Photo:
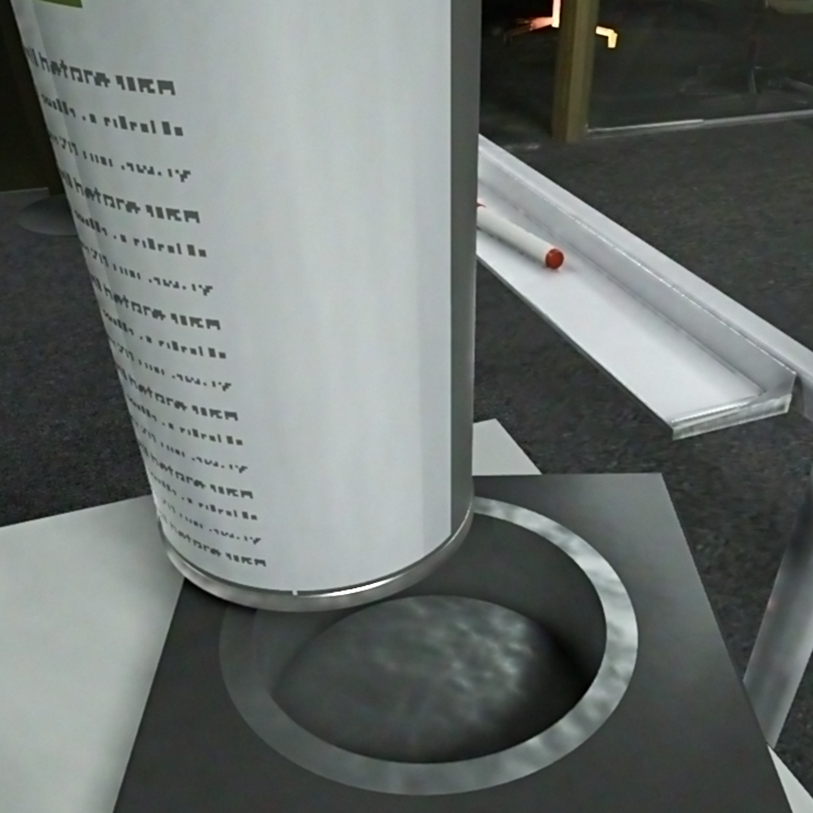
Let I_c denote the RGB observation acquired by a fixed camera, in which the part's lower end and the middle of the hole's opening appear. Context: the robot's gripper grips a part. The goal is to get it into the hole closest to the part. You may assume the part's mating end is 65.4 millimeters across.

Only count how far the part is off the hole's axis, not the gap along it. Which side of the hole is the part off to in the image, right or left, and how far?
Left, 20.6 mm
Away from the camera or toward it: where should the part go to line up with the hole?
Toward it
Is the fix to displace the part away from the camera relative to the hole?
No
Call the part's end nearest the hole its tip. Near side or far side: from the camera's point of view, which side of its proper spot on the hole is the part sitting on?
Far side
